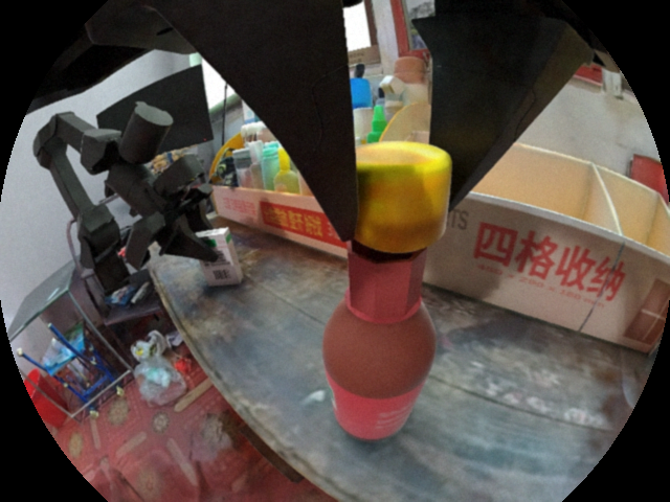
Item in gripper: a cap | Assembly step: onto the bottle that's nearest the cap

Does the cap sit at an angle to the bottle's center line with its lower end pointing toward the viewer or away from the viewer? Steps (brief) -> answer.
If it were straight, the cap would be seen about 67° from end-on
It's seen about 58° from end-on
Its top leans 67 - 58 = 9° toward the viewer, so its lower end points away from the viewer
So: away
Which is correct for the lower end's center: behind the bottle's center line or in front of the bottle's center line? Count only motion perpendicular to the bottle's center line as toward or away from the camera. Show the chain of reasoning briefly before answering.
Lower end at [396, 226], bottle at [385, 242]
Gap along the axis ≈ 4.9 mm
Pushed straight on, it lands at [395, 238]
Its miss has a component of 4.1 px away from the viewer
Scale that way ≈ 1.28 px/mm
Offset = 4.1 / 1.28 = 3.2 mm
So: behind
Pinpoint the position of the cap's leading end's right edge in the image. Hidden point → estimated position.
[442, 227]
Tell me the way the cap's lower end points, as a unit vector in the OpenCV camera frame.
[0.14, 0.79, 0.60]
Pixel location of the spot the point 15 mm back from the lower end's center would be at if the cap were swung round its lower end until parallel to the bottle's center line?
[397, 183]
